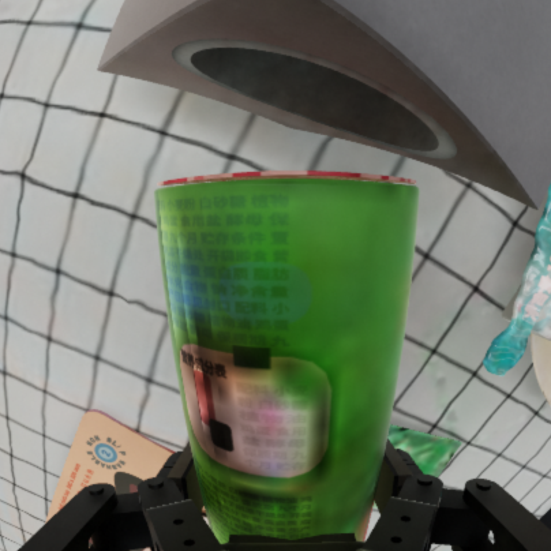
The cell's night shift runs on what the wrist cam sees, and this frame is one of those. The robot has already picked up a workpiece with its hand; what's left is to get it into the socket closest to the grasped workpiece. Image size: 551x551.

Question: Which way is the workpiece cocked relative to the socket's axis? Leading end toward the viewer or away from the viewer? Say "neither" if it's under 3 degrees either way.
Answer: neither

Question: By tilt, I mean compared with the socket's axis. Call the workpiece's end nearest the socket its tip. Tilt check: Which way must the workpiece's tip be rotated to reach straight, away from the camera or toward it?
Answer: The tip must be rotated 2° toward the camera.

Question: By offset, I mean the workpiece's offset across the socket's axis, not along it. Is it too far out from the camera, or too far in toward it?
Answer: Too far in toward the camera, 5 mm.

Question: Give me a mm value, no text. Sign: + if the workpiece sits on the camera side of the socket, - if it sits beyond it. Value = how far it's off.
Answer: 5

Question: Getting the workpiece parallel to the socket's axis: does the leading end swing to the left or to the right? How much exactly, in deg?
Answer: right, 20 degrees

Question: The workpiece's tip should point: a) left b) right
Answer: b
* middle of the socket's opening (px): (315, 100)
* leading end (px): (287, 174)
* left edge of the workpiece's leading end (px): (162, 182)
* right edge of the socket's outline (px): (430, 151)
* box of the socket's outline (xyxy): [190, 47, 438, 151]
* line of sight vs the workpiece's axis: 89 degrees
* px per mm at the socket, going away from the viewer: 0.7
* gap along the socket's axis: 23 mm
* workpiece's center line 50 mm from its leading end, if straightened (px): (230, 335)
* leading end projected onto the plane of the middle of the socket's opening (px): (318, 97)
